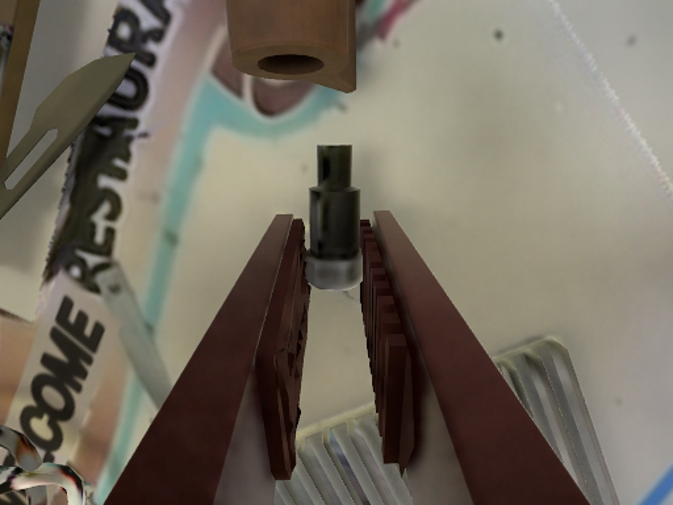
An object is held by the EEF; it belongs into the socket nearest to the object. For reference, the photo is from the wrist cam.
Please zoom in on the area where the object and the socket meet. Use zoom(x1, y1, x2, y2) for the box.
zoom(160, 0, 520, 360)
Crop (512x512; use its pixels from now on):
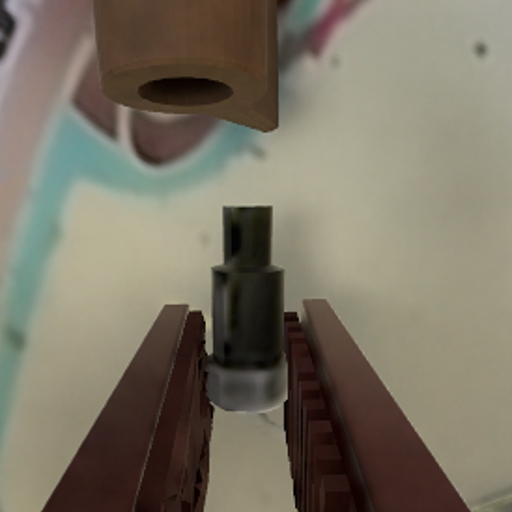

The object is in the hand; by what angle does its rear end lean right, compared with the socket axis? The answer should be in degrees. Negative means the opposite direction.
-1

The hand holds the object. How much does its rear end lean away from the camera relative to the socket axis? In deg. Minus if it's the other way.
6

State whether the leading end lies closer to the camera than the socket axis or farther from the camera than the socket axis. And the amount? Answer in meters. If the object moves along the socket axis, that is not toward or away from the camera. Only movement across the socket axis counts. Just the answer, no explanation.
Closer, 0.0022 m

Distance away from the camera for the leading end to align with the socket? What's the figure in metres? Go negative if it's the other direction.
0.0022

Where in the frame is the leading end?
(247, 205)

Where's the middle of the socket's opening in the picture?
(185, 92)

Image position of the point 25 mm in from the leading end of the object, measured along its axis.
(248, 381)

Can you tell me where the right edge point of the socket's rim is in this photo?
(233, 92)

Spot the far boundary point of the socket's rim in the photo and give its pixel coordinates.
(188, 106)

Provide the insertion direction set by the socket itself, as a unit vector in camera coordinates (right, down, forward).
[-0.03, -0.97, -0.22]

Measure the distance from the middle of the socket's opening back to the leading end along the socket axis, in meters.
0.0144 m

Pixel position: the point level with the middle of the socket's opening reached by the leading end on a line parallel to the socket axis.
(244, 86)

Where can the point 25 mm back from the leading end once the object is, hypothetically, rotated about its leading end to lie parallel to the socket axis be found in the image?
(253, 386)
